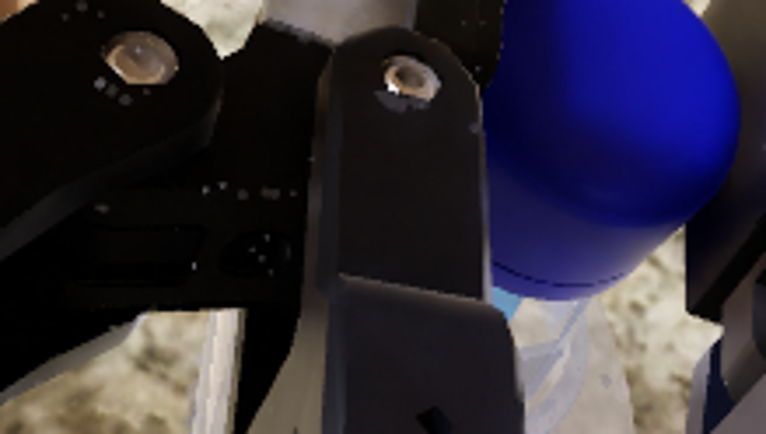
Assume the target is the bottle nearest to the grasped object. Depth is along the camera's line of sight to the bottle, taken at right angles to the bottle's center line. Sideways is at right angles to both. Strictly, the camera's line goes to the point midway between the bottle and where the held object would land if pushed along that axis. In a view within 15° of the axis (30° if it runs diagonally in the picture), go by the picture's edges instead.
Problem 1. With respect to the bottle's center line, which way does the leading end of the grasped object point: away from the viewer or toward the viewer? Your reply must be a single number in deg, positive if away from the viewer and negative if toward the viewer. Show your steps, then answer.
If it were straight, the grasped object would be seen about 32° from end-on
It's seen about 36° from end-on
Its back end leans 36 - 32 = 4° away from the viewer, so its leading end points toward the viewer
=> -4
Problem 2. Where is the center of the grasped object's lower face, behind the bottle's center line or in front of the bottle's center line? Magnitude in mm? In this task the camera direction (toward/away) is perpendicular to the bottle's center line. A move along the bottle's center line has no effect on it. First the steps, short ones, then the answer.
Leading end at (532, 169), bottle at (500, 270)
Gap along the axis ≈ 25.6 mm
Pushed straight on, it lands at (481, 272)
Its miss has a component of 10.9 px toward the viewer
Scale that way ≈ 7.61 px/mm
Offset = 10.9 / 7.61 = 1.4 mm
=> 1.4 mm in front
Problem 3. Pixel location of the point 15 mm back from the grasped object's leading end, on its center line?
(592, 96)
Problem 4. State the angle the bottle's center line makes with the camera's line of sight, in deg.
28
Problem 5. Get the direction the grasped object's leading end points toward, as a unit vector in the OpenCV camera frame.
[-0.38, 0.53, 0.76]
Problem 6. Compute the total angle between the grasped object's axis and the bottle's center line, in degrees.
8
